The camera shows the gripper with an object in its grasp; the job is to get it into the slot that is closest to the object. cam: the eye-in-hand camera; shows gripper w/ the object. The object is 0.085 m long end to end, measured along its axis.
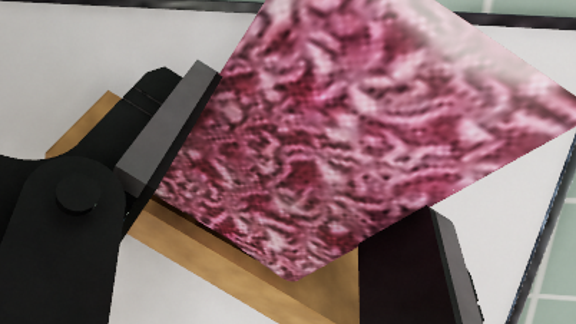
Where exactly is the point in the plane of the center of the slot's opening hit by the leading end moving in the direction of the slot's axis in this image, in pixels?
(216,238)
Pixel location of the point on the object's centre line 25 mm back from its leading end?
(260,198)
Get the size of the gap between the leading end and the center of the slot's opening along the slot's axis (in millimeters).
3
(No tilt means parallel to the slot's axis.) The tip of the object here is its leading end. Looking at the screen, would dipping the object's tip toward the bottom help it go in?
No
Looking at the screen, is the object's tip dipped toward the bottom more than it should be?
Yes
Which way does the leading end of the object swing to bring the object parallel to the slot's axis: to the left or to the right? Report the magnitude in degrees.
5.2° right
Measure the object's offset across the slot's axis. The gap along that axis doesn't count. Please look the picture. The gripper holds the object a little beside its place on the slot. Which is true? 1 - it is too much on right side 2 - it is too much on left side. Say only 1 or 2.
1
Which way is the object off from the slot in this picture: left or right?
right
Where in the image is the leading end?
(219,235)
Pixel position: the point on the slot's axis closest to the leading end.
(205,219)
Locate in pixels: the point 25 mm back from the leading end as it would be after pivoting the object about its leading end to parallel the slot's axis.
(253,203)
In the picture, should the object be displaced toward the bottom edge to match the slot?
No
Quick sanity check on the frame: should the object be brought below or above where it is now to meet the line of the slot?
Above
